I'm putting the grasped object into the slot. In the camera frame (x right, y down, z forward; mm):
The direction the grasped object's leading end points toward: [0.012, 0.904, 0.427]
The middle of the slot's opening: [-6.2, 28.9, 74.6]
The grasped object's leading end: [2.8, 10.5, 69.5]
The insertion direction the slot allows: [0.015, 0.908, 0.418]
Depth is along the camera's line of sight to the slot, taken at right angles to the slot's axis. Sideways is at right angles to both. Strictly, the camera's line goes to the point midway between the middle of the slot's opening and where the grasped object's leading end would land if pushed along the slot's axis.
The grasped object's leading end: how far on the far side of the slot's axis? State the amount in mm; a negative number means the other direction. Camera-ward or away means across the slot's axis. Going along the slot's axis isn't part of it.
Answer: 2.7
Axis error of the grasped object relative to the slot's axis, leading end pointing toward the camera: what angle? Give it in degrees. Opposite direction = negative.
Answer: -1
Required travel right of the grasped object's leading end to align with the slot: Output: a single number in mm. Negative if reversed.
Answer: -9.4
